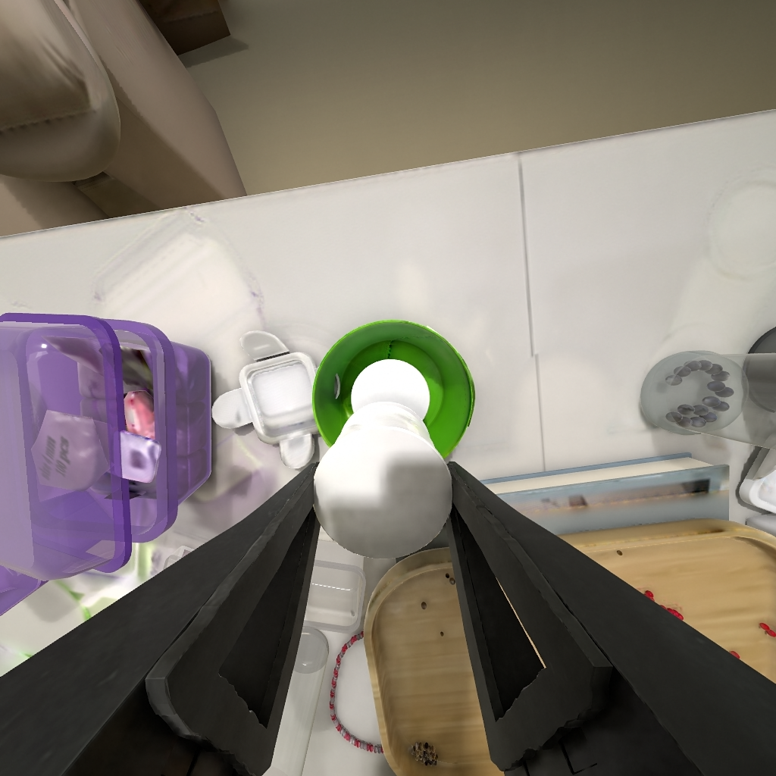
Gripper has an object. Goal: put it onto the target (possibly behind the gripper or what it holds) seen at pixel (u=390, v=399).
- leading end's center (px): [384, 446]
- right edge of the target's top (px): [430, 399]
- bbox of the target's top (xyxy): [351, 359, 430, 437]
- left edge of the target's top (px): [350, 399]
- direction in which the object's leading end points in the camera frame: [0.00, -0.13, 0.99]

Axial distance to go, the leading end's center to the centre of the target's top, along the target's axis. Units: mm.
Unclear when looking along the axis: about 17 to 32 mm. A look from the side would help.
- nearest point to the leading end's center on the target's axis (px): [389, 405]
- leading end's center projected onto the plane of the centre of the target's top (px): [386, 433]

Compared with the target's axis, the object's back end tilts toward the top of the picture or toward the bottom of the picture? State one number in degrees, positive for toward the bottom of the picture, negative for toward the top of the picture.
1

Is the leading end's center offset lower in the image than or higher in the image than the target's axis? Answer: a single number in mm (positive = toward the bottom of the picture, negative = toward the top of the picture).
22.1

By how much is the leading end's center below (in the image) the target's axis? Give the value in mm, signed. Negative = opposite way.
22.1

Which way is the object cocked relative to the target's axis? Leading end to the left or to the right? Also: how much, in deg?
1° left
